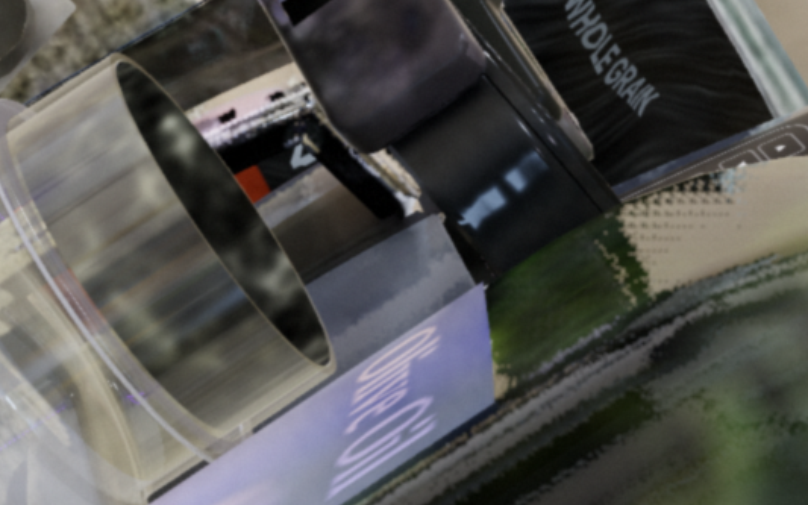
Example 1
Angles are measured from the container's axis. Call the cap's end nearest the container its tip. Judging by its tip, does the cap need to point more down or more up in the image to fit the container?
up
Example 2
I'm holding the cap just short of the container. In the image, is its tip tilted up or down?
Down
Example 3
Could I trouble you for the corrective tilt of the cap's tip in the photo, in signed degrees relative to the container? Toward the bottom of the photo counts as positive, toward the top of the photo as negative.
-6.8°
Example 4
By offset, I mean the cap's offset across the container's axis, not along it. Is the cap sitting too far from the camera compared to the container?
Yes
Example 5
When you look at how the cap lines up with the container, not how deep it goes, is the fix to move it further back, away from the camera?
No
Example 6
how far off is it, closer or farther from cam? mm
farther, 31.1 mm
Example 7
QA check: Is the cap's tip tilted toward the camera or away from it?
The tip is tilted 2.3° toward the camera.
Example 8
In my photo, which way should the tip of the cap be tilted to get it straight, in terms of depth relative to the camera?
Away from the camera
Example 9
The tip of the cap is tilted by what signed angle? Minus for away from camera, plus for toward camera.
+2.3°
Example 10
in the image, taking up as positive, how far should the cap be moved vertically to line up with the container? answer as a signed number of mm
+14.1 mm
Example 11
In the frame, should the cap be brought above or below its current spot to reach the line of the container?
Above
